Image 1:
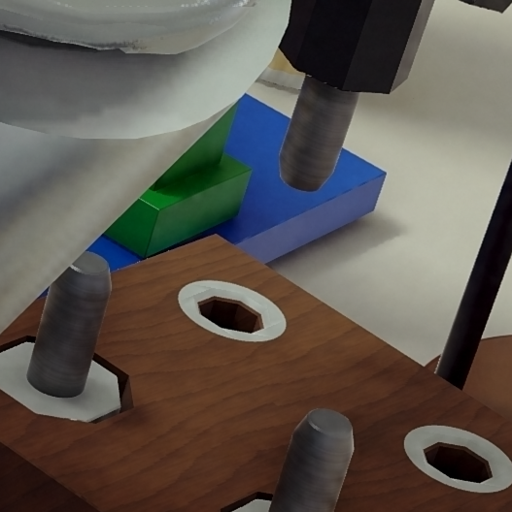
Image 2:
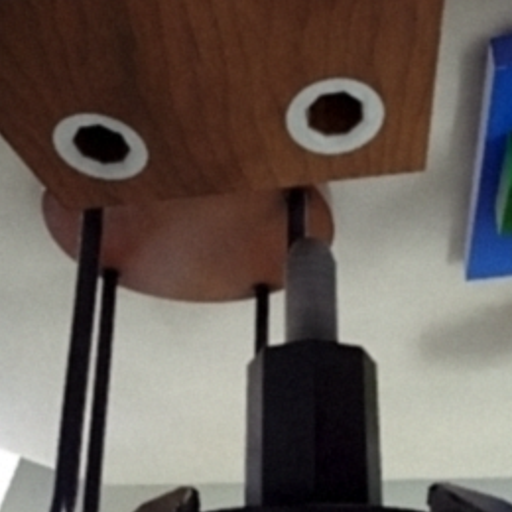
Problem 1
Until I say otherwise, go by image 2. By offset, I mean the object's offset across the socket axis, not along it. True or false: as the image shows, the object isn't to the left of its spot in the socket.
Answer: False
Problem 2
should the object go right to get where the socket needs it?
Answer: yes
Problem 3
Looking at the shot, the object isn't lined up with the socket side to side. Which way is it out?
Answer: Left
